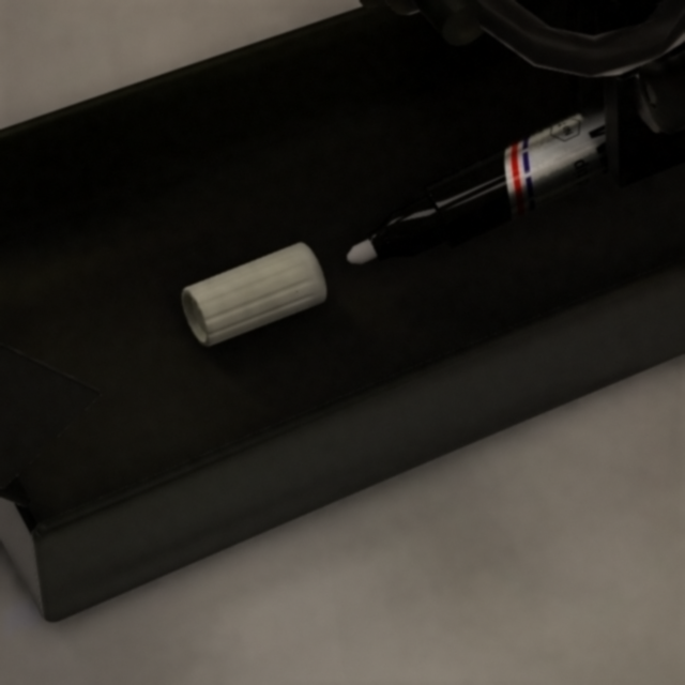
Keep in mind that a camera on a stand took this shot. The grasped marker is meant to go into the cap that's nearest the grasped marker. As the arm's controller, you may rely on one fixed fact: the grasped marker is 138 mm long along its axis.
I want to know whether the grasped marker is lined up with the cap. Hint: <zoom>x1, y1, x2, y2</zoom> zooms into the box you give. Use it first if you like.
<zoom>250, 80, 480, 310</zoom>
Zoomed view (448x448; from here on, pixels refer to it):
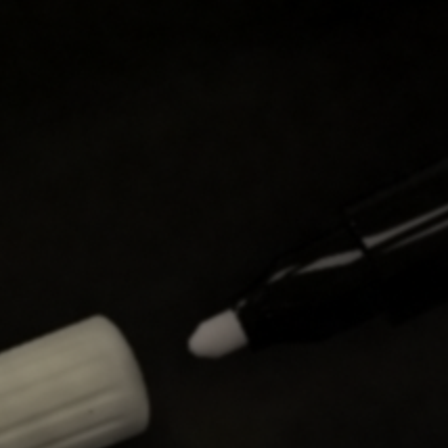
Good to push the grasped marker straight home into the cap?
No. Swing the grasped marker's back end 4.2 degrees down in the image and 15.3 degrees away from the camera, pivoting on its leading end. Then push it straight in.
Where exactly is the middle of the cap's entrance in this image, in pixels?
(120, 373)
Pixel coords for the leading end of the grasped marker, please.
(188, 350)
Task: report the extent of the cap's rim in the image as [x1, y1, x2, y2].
[95, 323, 146, 423]
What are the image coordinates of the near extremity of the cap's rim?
(137, 367)
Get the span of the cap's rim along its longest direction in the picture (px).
106 px
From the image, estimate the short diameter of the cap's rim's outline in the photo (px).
35 px
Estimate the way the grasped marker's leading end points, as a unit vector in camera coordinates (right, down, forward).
[-0.90, 0.43, -0.06]
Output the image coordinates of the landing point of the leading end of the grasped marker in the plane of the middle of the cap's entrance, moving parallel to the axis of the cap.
(122, 376)
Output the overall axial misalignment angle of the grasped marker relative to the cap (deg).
15.8 degrees
